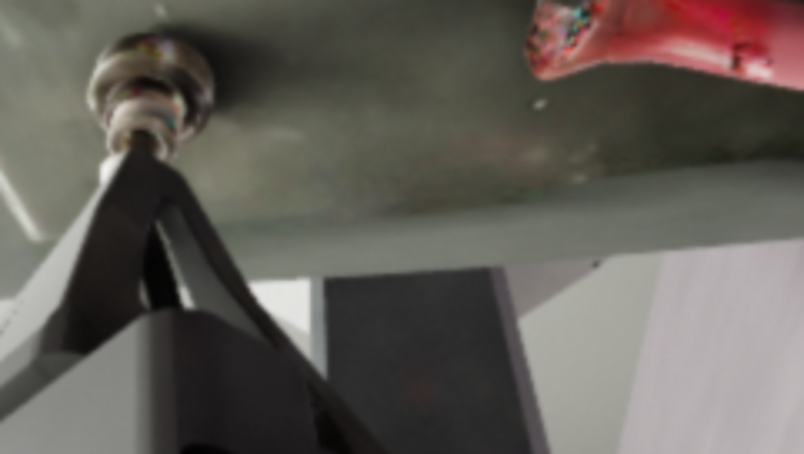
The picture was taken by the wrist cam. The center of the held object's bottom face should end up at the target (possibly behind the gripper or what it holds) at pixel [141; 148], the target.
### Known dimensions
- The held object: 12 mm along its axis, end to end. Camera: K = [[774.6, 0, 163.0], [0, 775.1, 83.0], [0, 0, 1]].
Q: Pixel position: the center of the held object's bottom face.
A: (125, 166)
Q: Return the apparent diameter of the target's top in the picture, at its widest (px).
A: 71 px
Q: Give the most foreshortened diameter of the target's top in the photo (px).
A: 49 px
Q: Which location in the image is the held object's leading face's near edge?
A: (129, 148)
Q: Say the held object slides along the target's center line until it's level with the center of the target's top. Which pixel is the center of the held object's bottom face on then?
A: (131, 141)
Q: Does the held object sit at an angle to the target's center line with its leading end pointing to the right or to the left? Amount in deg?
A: Left, 17°
